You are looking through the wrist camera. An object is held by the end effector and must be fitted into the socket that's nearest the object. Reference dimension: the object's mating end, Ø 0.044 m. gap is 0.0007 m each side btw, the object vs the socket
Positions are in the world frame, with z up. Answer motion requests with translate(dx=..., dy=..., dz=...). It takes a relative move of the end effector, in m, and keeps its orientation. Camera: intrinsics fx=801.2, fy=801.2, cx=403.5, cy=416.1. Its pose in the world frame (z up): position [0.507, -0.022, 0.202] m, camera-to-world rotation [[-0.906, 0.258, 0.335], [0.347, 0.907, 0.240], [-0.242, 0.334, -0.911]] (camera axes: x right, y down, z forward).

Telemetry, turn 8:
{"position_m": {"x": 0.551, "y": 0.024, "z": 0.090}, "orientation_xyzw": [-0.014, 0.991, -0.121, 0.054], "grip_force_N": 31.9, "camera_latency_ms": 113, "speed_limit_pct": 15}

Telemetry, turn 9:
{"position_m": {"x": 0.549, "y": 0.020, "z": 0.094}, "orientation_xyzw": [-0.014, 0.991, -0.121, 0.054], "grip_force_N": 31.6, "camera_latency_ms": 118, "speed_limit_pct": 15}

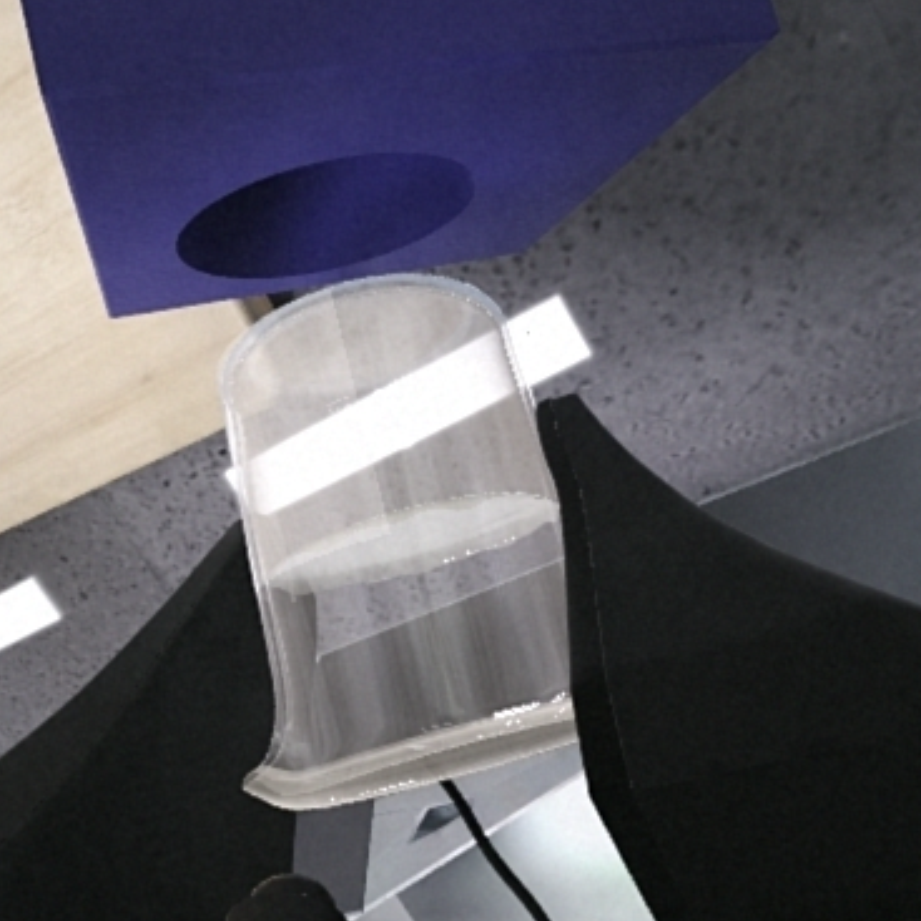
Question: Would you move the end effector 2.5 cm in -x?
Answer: translate(dx=-0.025, dy=0.000, dz=0.000)
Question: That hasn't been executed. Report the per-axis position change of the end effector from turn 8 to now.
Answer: {"x": -0.002, "y": -0.004, "z": 0.004}
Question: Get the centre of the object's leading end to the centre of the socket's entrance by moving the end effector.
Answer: translate(dx=-0.001, dy=-0.017, dz=-0.003)
